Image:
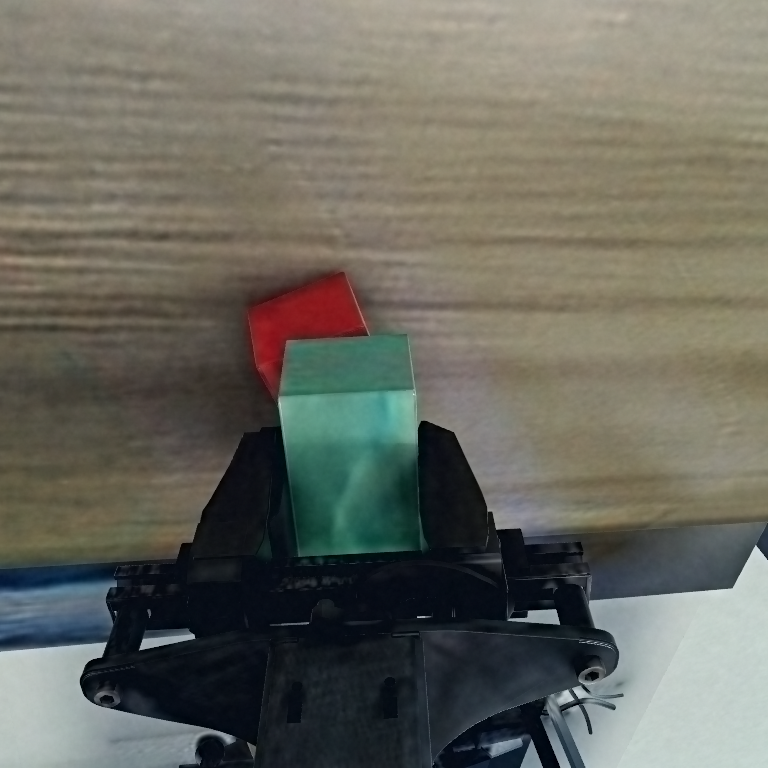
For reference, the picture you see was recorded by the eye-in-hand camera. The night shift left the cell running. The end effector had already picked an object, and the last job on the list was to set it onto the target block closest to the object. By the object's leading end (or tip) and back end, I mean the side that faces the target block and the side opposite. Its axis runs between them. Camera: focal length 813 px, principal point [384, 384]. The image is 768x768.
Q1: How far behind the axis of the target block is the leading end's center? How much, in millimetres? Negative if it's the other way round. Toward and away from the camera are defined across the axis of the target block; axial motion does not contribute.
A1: -2.8
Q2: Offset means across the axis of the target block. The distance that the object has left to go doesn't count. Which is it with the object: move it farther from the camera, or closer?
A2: Move it farther from the camera, 2.8 mm.
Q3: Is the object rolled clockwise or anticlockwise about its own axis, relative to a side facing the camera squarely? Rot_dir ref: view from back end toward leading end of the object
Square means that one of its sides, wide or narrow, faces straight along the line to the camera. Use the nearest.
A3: Anticlockwise
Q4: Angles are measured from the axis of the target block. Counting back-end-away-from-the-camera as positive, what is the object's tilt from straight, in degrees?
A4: -9 degrees
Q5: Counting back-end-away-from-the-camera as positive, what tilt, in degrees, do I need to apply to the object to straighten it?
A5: 9 degrees
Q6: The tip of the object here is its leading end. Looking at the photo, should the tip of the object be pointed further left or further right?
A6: It should be pointed further left.
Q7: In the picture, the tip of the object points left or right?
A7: right
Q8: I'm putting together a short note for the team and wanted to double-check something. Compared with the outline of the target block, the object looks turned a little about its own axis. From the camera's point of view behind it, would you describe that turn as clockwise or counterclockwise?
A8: Clockwise
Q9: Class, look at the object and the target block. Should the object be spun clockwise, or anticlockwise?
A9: anticlockwise
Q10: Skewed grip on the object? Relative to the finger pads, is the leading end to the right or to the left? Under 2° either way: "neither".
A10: neither
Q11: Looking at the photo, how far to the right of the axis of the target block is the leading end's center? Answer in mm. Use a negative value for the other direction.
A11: 0.7
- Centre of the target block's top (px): [350, 429]
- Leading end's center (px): [355, 438]
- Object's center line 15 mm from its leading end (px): [355, 470]
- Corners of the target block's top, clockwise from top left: [254, 368], [364, 323], [431, 481], [337, 518]
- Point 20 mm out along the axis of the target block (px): [363, 476]
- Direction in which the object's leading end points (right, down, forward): [-0.03, -0.48, 0.88]
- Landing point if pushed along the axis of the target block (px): [350, 420]
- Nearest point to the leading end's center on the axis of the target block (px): [355, 446]
